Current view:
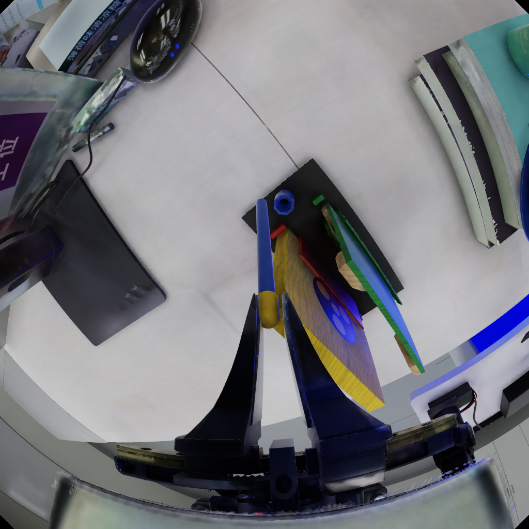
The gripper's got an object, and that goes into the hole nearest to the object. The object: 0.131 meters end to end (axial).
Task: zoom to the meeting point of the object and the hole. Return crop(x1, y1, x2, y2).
crop(220, 140, 320, 240)
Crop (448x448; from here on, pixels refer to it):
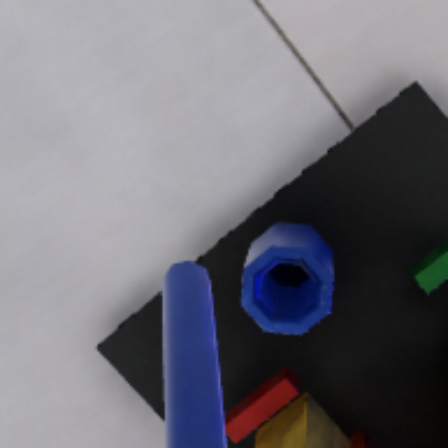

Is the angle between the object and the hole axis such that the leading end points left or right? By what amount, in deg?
left, 7.9°

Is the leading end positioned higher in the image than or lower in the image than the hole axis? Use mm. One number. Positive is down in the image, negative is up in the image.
-2.9

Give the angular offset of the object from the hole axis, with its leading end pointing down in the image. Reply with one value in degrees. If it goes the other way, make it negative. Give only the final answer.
-15.3

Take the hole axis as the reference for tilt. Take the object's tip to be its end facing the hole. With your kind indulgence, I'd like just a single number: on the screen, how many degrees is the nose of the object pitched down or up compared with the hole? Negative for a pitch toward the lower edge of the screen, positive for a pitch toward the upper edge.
+15.3°
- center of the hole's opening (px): (286, 291)
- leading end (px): (185, 275)
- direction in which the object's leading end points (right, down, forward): [-0.04, -0.66, 0.75]

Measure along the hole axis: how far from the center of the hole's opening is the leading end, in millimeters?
Can't tell exactly from nearly end-on: roughly 0 to 17 mm. A side view would settle it.
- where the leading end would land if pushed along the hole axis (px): (186, 274)
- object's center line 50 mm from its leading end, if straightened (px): (149, 339)
